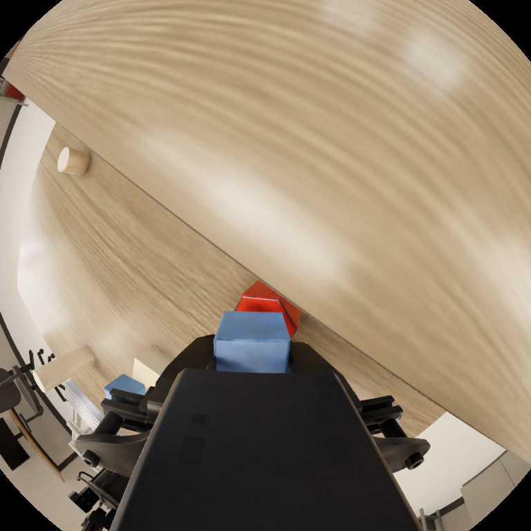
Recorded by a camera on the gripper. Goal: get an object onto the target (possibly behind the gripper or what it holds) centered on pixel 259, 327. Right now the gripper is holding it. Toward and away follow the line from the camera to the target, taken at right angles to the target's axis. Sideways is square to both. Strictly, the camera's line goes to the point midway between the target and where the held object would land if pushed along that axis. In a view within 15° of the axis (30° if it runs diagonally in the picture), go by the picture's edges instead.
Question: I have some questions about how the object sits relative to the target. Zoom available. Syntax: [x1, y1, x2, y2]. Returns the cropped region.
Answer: [200, 260, 320, 380]
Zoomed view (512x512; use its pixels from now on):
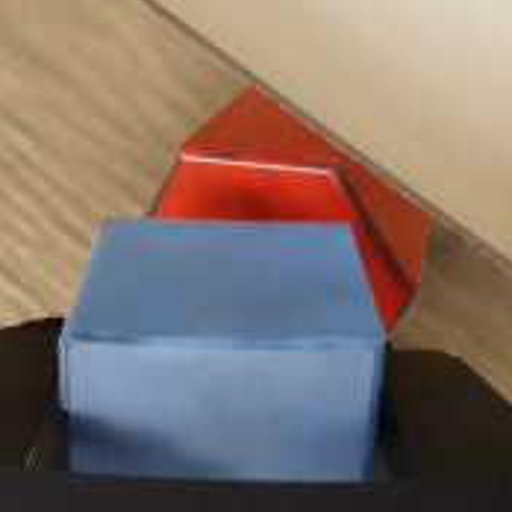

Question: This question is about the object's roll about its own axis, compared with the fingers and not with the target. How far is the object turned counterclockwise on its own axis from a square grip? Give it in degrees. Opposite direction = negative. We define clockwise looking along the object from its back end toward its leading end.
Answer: 0

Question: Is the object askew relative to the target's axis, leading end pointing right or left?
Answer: left

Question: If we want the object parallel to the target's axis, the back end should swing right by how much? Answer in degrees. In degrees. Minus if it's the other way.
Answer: -13

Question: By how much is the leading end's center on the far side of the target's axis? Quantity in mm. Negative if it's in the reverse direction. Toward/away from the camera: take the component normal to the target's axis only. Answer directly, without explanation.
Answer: -2

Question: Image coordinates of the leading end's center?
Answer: (220, 337)

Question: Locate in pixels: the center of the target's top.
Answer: (255, 289)

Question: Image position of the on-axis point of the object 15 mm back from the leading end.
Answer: (220, 402)

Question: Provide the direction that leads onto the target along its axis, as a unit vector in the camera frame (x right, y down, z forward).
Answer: [0.20, -0.14, 0.97]

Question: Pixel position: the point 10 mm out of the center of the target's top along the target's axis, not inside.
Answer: (237, 320)

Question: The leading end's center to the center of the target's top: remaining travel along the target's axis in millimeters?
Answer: 18 mm

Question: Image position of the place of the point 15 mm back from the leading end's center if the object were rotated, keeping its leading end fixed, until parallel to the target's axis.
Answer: (183, 399)

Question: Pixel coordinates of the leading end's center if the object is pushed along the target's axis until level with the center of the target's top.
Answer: (256, 278)
